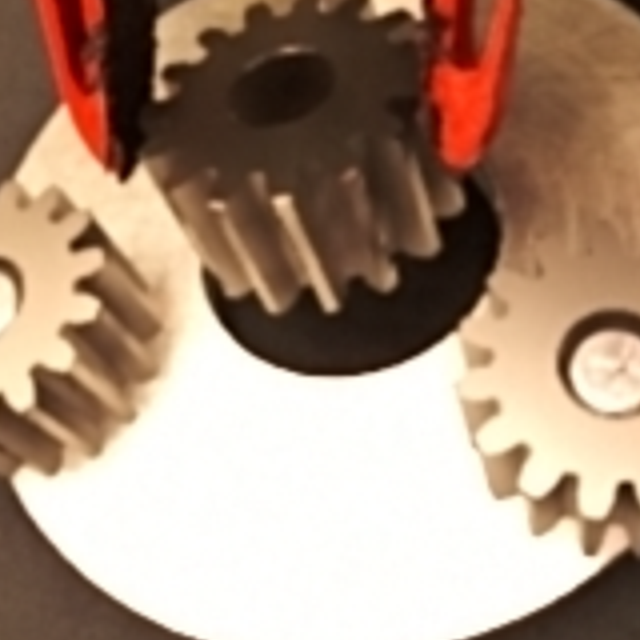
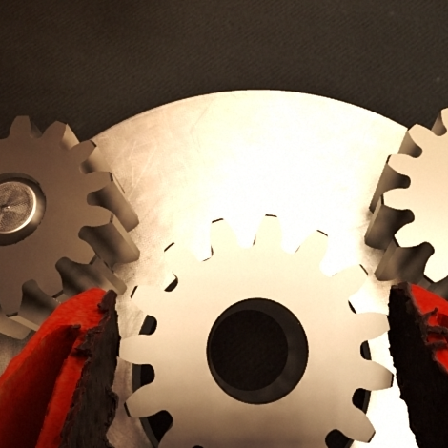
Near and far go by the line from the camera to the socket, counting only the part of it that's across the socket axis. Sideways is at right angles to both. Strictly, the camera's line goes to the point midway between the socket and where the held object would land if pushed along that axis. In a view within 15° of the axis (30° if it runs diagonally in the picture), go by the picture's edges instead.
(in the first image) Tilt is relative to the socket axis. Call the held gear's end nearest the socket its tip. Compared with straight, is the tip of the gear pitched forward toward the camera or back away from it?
The tip is pitched forward toward the camera.
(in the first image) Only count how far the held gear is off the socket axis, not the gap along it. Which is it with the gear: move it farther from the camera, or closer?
Move it farther from the camera, 1 mm.
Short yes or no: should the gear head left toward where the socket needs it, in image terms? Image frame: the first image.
No
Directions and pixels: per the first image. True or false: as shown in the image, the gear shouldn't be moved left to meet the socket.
True
